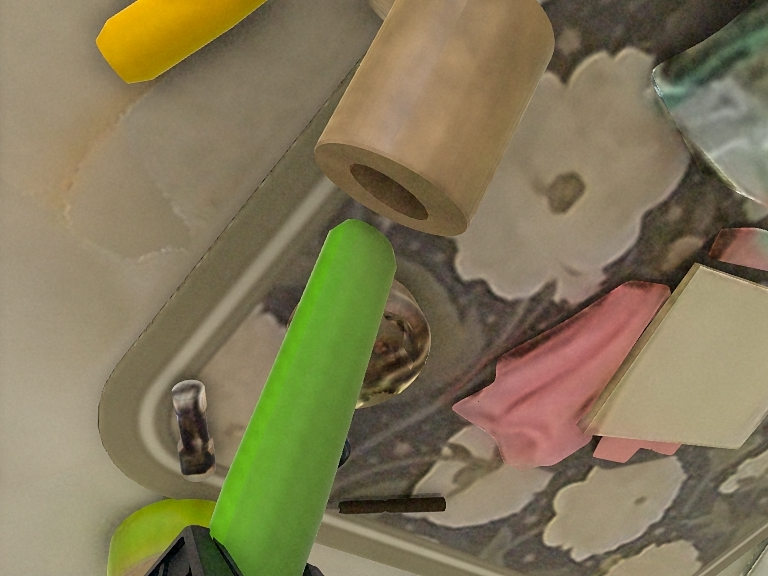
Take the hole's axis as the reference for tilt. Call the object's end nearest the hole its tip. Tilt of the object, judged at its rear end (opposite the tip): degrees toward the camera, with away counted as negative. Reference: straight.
17.4°

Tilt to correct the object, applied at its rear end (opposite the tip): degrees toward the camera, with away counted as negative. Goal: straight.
-17.4°

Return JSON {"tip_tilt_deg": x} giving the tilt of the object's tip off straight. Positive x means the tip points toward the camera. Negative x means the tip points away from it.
{"tip_tilt_deg": -17.4}

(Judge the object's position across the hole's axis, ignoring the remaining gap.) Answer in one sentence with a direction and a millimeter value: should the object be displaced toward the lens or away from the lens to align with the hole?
It should be displaced 5.6 mm toward the lens.

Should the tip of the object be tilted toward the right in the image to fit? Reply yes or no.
yes
